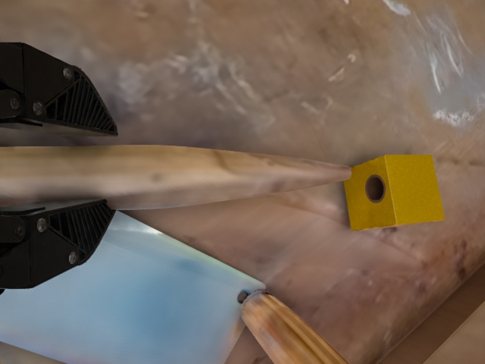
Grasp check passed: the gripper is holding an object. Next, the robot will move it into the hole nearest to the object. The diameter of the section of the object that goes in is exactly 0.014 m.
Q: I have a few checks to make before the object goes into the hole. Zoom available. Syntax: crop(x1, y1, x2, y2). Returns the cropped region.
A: crop(270, 80, 420, 230)
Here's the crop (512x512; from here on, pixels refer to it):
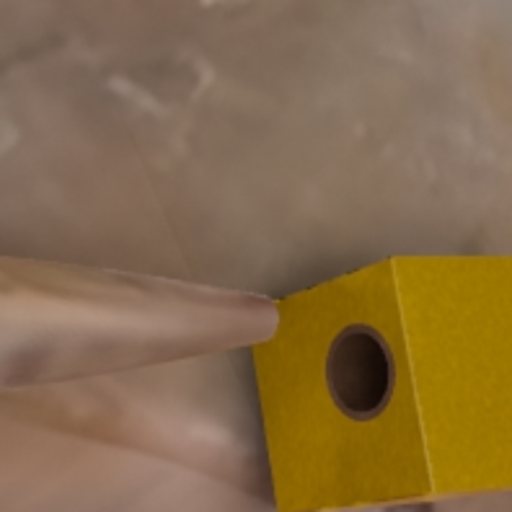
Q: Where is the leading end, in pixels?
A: [272, 318]
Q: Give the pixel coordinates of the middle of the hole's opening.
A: [359, 372]
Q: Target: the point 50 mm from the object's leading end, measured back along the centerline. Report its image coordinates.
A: [33, 322]
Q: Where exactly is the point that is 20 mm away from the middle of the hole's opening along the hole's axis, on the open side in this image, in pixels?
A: [278, 376]
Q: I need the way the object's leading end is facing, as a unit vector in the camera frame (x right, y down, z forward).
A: [0.93, -0.02, 0.38]
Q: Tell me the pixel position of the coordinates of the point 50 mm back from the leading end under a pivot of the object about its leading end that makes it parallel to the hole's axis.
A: [36, 323]
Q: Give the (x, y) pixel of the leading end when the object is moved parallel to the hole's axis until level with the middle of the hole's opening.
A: [385, 315]
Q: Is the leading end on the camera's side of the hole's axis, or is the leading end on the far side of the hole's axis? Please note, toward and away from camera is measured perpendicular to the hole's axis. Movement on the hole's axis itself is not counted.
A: Camera's side
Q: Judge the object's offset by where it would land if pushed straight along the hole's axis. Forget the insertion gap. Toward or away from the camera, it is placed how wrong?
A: Too much toward the camera
